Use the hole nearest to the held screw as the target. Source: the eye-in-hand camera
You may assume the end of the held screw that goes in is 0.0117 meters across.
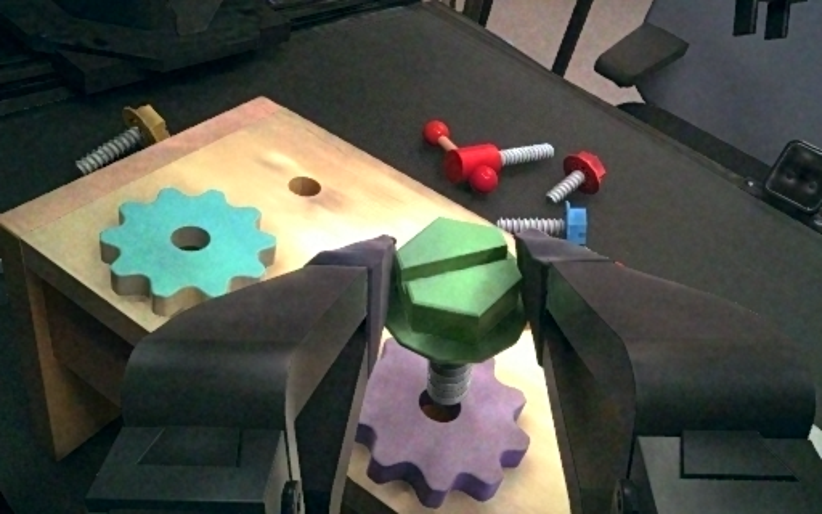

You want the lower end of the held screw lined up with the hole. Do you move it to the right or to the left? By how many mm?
0 mm

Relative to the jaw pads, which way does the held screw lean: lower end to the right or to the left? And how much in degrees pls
2 degrees left

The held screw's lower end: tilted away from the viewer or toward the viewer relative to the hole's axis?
away

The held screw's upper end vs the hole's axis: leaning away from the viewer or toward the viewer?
toward

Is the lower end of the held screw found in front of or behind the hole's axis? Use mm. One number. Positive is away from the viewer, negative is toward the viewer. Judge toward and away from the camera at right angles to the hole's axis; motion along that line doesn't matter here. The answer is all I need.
2

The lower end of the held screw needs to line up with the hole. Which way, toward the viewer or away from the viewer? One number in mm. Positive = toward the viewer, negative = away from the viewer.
2

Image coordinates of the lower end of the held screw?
(446, 388)

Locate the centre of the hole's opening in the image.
(440, 403)

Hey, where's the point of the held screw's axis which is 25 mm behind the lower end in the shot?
(449, 342)

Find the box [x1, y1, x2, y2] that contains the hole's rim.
[419, 386, 460, 422]

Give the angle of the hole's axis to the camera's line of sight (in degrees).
40

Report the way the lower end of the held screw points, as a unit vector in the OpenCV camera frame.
[0.01, 0.60, 0.80]

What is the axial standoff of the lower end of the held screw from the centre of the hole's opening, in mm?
4

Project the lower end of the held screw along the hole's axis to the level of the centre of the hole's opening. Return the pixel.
(442, 397)

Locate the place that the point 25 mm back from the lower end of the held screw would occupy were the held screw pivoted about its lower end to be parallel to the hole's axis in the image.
(470, 327)

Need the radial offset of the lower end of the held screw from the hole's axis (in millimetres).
2
